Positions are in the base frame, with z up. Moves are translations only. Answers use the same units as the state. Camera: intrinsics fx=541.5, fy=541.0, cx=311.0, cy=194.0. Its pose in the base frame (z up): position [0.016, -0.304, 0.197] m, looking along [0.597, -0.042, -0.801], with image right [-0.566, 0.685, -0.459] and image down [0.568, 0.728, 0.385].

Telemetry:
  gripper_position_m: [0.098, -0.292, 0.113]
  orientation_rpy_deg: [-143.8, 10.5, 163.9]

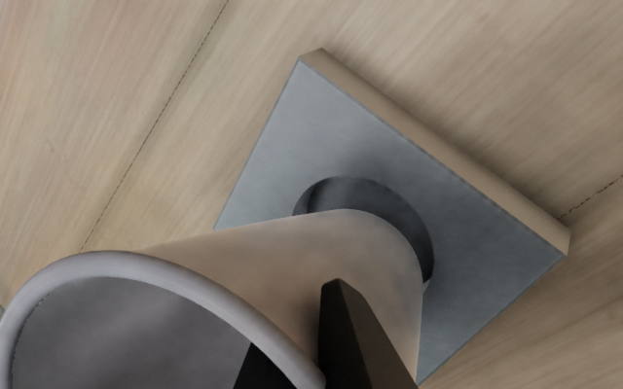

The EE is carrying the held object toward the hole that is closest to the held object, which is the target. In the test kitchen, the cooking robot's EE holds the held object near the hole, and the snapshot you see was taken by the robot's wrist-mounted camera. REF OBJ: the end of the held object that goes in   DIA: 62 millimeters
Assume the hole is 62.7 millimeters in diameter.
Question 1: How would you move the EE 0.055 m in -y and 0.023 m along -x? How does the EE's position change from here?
[-0.023, -0.055, 0.000]
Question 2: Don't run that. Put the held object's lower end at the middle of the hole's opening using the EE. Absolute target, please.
[0.093, -0.299, 0.106]
